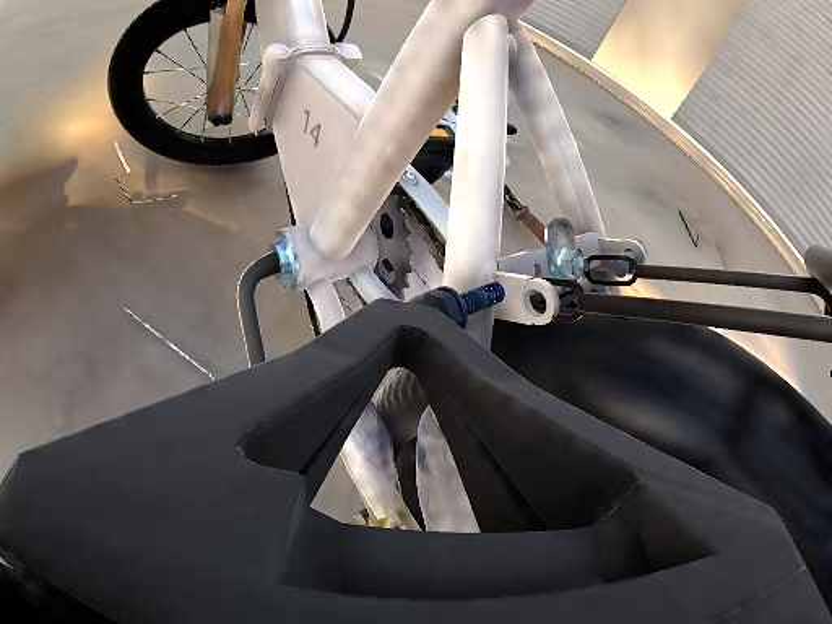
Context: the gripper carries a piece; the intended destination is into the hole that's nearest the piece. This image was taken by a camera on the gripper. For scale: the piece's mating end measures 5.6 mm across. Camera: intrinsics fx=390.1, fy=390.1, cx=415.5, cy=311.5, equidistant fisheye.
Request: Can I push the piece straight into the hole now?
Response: No. Shift the piece 6.6 mm toward the bottom of the picture and 6.2 mm nearer to the camera. Then push it straight in.

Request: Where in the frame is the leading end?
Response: (496, 292)

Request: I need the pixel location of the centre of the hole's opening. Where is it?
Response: (535, 303)

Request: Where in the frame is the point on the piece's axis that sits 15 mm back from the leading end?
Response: (455, 308)

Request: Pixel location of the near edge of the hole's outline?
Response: (545, 299)

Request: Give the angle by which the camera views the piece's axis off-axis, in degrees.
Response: 43°

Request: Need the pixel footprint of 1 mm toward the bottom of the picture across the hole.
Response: 3.9

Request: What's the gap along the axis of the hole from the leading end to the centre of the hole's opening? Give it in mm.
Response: 5.3 mm

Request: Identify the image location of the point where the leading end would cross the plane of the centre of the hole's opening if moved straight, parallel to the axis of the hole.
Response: (508, 287)

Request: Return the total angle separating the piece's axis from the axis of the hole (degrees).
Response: 1°
